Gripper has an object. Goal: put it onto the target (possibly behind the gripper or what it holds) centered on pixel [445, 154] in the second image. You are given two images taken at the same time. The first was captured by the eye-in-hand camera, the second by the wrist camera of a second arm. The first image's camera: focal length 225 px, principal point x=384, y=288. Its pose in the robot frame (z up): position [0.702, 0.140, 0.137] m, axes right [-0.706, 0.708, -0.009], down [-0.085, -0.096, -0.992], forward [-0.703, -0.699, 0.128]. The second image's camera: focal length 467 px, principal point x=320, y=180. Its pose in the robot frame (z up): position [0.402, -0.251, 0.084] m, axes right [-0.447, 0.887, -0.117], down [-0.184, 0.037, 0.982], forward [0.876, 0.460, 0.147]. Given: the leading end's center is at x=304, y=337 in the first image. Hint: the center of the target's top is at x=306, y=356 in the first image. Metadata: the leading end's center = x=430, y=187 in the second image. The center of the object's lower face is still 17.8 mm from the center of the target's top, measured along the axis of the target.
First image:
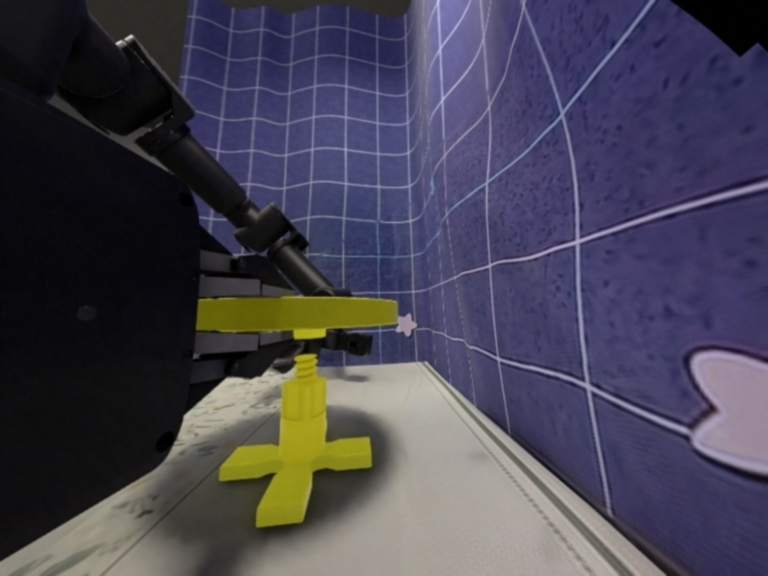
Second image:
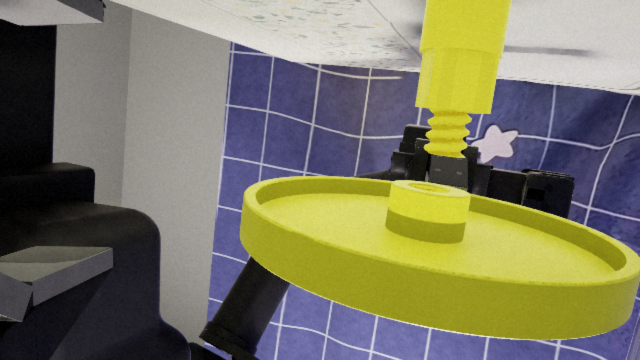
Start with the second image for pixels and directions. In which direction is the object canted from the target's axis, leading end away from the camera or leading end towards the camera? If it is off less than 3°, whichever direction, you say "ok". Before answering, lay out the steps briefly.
Leading end at x=430, y=187
30 mm back along its center line: x=421, y=242
If it were straight, that would be at x=422, y=242
The difference has a component of 0.1 px away from the camera
At about 0.46 px/mm, that's 0.1 / 0.46 = 0.2 mm
Its rear end leans asin(0.2 / 30) = 0° that way
Final answer: ok

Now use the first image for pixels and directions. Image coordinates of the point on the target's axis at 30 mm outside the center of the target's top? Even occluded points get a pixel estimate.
x=307, y=325

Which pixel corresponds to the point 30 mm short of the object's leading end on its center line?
x=305, y=308

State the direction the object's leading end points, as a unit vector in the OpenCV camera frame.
[0.02, 0.99, -0.12]

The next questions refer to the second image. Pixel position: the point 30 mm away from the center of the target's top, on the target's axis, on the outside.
x=437, y=209

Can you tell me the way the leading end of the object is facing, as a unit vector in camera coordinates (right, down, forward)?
[0.13, -0.98, -0.16]

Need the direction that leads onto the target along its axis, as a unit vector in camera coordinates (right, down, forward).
[0.12, -0.98, -0.15]

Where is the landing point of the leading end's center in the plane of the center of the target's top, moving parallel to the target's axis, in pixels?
x=435, y=154

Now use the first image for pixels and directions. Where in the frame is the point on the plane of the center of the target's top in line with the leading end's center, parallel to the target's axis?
x=304, y=354
